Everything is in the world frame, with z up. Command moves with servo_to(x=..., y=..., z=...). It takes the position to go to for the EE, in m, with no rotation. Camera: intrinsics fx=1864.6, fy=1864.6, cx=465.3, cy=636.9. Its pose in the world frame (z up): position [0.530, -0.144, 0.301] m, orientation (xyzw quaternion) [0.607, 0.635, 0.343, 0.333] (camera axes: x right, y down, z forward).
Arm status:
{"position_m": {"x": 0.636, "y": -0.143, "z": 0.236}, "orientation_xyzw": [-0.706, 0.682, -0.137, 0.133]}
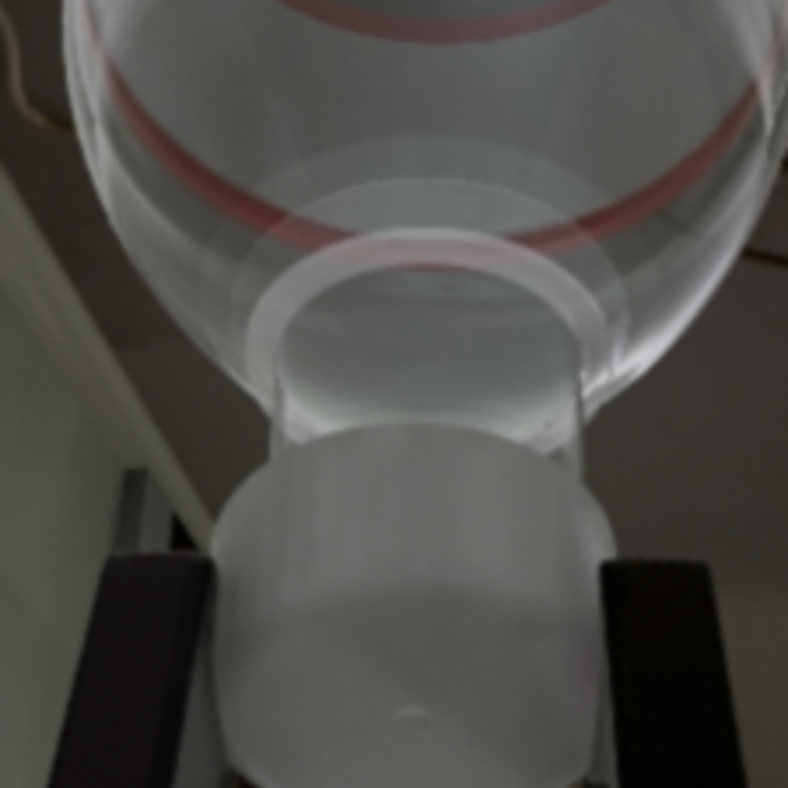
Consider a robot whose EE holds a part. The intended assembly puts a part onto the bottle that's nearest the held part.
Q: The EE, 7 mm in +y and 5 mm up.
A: servo_to(x=0.636, y=-0.136, z=0.241)

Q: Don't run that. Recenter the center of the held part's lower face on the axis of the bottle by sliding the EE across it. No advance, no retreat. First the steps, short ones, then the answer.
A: Now at {"x": 0.636, "y": -0.143, "z": 0.236}
Move by {"x": 0.007, "y": 0.001, "z": 0.000}
x: 0.636 + 0.007 = 0.643
y: -0.143 + 0.001 = -0.142
z: 0.236 + 0.000 = 0.236
Answer: servo_to(x=0.643, y=-0.142, z=0.236)
